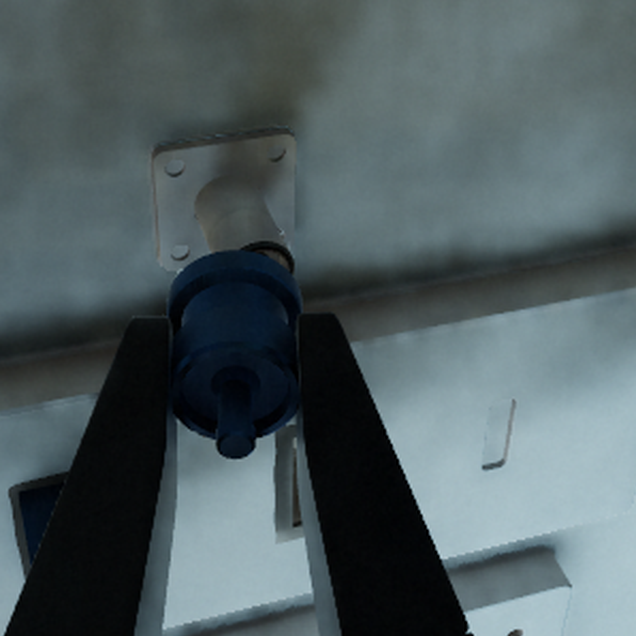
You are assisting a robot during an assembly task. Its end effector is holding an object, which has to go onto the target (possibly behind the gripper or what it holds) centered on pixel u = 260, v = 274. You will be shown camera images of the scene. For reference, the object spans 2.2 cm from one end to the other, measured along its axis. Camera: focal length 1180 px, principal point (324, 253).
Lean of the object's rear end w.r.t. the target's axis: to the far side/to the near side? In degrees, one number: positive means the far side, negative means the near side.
-5

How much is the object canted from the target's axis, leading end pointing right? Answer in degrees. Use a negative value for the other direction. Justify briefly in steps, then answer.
Leading end at (234, 301)
20 mm back along its center line: (235, 429)
If it were straight, that would be at (286, 425)
The difference has a component of 48.2 px left
At about 10.4 px/mm, that's 48.2 / 10.4 = 4.6 mm
Its rear end leans asin(4.6 / 20) = 13° that way, so its leading end points right
Answer: 13

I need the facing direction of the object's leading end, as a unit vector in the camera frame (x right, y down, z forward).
[-0.07, -0.58, 0.81]

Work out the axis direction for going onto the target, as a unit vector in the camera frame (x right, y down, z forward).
[-0.31, -0.57, 0.76]

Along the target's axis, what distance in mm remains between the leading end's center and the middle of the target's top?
3.7 mm

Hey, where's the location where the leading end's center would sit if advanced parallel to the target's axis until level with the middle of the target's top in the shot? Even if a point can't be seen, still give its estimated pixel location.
(226, 282)

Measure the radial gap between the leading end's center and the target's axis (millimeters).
3.9 mm
